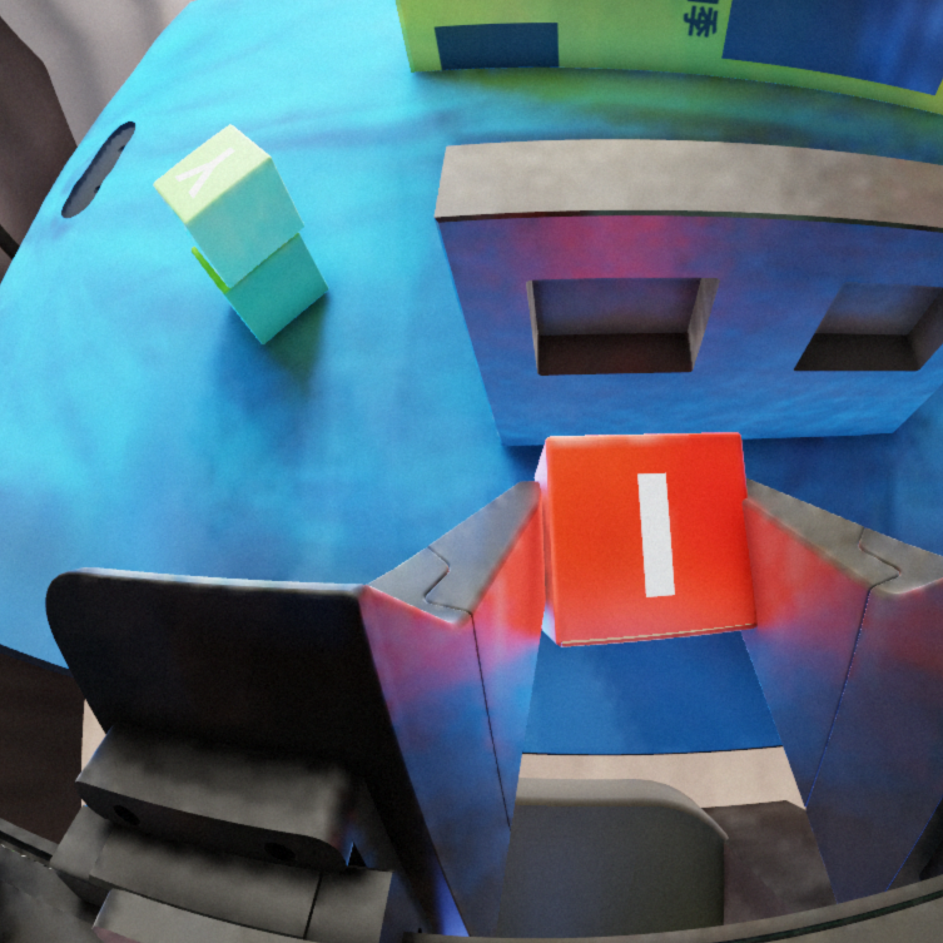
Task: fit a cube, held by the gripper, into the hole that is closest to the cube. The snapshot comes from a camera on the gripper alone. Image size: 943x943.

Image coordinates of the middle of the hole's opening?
[619, 331]

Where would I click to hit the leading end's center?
[627, 454]

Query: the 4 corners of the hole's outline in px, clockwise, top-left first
[525, 280], [721, 277], [692, 372], [537, 375]

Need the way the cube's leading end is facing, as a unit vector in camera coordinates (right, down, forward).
[-0.06, -0.97, 0.25]

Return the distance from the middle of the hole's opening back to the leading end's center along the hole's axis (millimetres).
28.2 mm

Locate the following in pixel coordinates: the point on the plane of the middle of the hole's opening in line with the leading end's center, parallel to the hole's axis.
[618, 315]

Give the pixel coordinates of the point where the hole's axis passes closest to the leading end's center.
[628, 466]

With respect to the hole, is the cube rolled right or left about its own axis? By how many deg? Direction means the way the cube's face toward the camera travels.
Right, 7°

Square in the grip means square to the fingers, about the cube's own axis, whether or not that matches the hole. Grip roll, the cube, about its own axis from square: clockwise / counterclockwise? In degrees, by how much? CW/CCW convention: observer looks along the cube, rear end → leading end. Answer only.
Clockwise, 7°

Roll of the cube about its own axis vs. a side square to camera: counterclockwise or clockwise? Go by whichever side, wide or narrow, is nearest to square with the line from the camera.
Clockwise

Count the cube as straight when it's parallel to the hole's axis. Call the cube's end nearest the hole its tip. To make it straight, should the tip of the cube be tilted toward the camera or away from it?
The tip should be tilted 10° away from the camera.

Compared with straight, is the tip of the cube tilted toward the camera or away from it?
The tip is tilted 10° toward the camera.

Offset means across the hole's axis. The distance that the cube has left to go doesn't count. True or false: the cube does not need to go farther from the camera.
False
